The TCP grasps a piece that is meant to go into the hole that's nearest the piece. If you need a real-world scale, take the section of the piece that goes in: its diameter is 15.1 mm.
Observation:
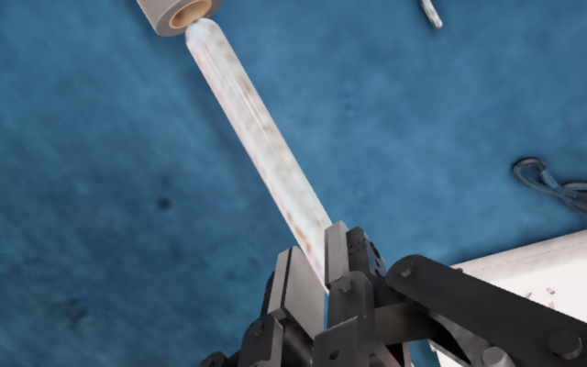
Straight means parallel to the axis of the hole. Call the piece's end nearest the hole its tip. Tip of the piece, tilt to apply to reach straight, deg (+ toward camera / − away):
4°
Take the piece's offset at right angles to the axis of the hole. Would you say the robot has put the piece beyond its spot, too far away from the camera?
No
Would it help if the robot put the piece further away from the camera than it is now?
Yes
